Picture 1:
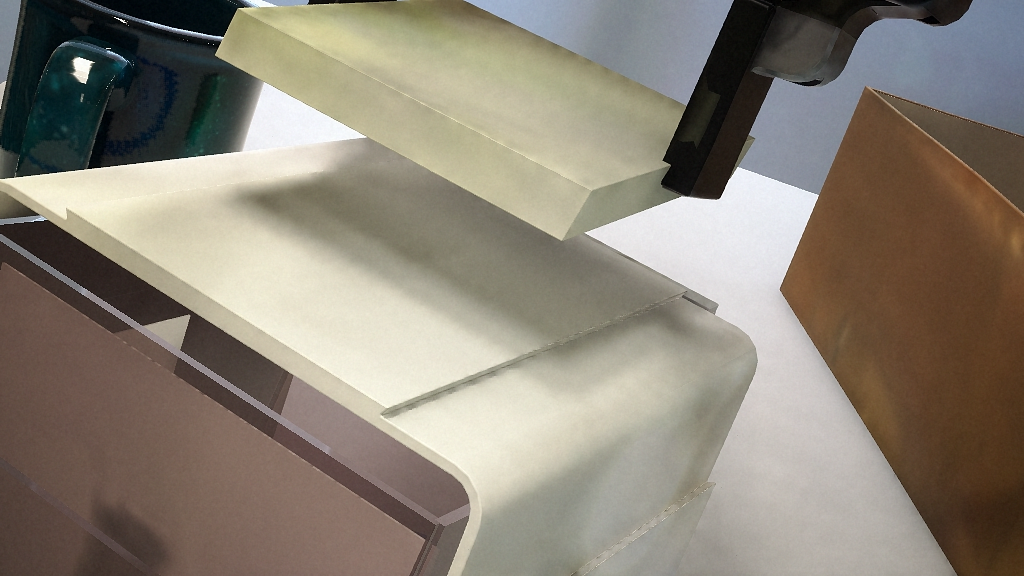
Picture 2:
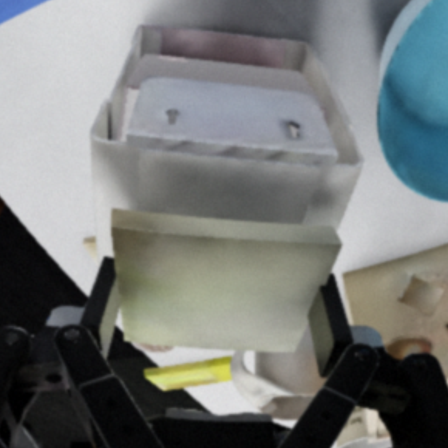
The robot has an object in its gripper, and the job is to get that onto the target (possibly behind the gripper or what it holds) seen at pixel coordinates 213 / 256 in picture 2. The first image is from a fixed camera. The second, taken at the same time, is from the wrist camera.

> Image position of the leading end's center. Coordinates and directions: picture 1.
(490, 121)
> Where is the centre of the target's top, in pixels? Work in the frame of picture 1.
(414, 251)
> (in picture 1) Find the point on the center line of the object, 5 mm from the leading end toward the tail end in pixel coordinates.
(497, 97)
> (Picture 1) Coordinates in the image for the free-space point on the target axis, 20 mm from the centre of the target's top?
(446, 158)
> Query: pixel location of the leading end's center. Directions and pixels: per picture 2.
(215, 285)
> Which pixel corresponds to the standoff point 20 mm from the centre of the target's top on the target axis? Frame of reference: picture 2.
(213, 291)
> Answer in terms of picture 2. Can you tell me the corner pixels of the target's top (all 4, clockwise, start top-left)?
(136, 150), (322, 167), (265, 324), (134, 314)
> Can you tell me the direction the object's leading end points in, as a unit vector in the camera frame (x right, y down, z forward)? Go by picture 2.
[0.03, -0.54, 0.84]
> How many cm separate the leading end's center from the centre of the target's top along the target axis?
2.65 cm
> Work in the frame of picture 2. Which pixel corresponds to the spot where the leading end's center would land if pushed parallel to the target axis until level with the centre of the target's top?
(215, 237)
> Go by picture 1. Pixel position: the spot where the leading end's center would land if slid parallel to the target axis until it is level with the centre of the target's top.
(448, 241)
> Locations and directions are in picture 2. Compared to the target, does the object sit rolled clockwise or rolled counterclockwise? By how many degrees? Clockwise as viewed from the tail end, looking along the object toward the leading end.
2° counterclockwise
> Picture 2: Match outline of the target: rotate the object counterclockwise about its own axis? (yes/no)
no
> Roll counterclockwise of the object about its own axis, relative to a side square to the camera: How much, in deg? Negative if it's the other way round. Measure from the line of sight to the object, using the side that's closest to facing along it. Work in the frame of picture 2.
-4
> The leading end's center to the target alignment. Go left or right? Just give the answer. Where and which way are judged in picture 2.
left
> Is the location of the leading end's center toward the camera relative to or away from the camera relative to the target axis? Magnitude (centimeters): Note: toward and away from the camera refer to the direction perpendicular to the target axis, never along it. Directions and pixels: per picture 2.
1.30 cm toward
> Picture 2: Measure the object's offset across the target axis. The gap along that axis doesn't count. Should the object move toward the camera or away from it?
away
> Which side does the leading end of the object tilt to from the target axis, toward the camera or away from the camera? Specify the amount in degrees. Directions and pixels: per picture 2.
1° toward
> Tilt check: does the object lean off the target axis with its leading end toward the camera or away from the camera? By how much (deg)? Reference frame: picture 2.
1° toward
